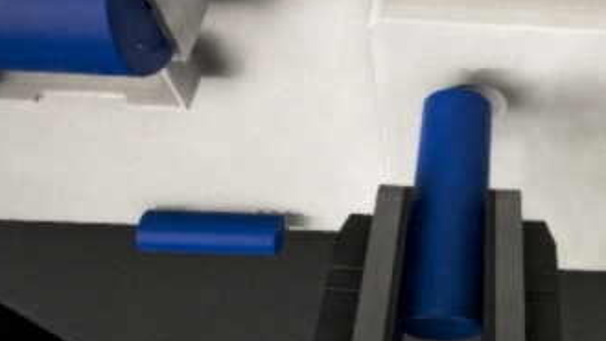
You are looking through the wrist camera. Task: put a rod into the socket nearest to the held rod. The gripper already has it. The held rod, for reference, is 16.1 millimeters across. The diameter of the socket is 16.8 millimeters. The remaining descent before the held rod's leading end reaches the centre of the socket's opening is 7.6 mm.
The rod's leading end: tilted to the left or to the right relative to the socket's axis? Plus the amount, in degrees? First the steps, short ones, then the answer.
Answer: Leading end at [457, 106]
30 mm back along its center line: [448, 230]
If it were straight, that would be at [450, 230]
The difference has a component of 1.9 px to the left
At about 4.9 px/mm, that's 1.9 / 4.9 = 0.4 mm
Its tail end leans asin(0.4 / 30) = 1° that way, so its leading end points to the right
Answer: Right, 1°
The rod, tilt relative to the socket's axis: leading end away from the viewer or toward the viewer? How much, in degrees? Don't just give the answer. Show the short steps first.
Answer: If it were straight, the rod would be seen about 58° from end-on
It's seen about 58° from end-on
Its tail end leans 58 - 58 = 0°
Answer: 0°
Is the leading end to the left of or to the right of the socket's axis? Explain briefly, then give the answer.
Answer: Leading end at [457, 106], socket at [472, 103]
Gap along the axis ≈ 7.6 mm
Pushed straight in, it lands at [459, 79]
Its miss has a component of 14.2 px to the left
Scale that way ≈ 4.06 px/mm
Offset = 14.2 / 4.06 = 3.5 mm
Answer: Left
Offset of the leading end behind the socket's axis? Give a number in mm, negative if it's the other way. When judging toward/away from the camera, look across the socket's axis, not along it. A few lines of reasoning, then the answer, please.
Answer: Leading end at [457, 106], socket at [472, 103]
Gap along the axis ≈ 7.6 mm
Pushed straight in, it lands at [459, 79]
Its miss has a component of 23.5 px toward the viewer
Scale that way ≈ 2.25 px/mm
Offset = 23.5 / 2.25 = 10.4 mm
Answer: -10.4
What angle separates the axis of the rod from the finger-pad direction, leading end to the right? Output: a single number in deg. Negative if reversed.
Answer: 1
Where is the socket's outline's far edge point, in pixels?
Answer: [471, 120]
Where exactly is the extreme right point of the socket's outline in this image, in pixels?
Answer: [505, 105]
